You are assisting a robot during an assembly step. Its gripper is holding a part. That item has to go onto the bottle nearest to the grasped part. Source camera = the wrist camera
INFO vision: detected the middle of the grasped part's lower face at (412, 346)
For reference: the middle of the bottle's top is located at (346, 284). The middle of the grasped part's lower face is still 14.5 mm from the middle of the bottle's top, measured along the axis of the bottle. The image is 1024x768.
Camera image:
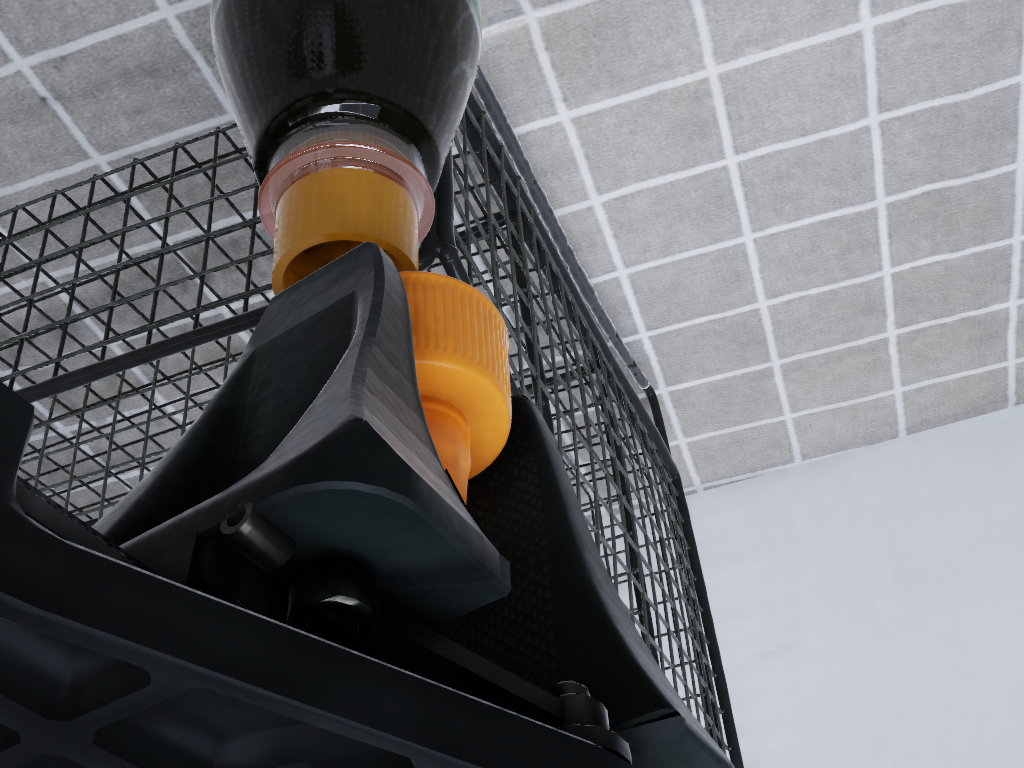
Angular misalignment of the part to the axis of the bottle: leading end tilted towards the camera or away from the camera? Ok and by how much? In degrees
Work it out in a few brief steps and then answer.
If it were straight, the part would be seen about 50° from end-on
It's seen about 41° from end-on
Its rear end leans 50 - 41 = 9° towards the camera, so its leading end points away from the camera
Answer: away, 9 degrees
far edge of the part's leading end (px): (411, 415)
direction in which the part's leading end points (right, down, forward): [-0.10, -0.68, 0.73]
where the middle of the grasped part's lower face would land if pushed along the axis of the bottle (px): (409, 281)
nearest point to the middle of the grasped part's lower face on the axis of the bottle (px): (346, 350)
